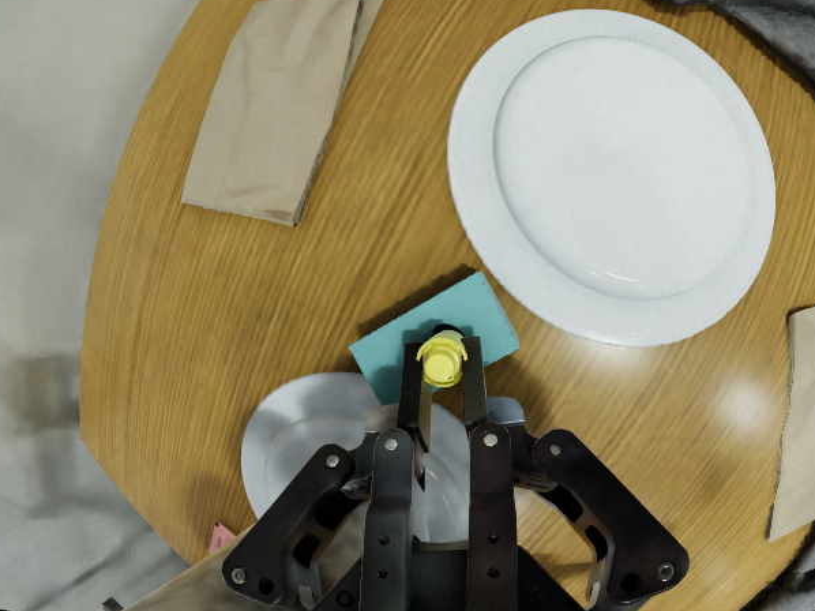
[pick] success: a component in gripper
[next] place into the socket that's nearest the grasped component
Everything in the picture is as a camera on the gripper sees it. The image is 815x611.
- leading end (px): (449, 348)
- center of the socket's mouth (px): (444, 345)
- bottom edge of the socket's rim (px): (444, 367)
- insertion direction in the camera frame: [0.23, -0.09, 0.97]
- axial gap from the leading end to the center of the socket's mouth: 2.8 mm
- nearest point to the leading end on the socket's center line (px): (443, 347)
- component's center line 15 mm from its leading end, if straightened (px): (442, 356)
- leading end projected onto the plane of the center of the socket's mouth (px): (450, 346)
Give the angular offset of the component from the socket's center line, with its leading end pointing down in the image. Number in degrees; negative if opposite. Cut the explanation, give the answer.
-2
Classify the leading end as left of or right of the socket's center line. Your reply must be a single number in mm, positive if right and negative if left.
2.2
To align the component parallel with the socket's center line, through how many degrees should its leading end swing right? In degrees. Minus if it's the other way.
2
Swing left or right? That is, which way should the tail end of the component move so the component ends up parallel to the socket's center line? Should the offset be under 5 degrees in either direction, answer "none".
none
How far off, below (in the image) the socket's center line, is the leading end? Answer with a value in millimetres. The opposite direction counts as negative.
0.3
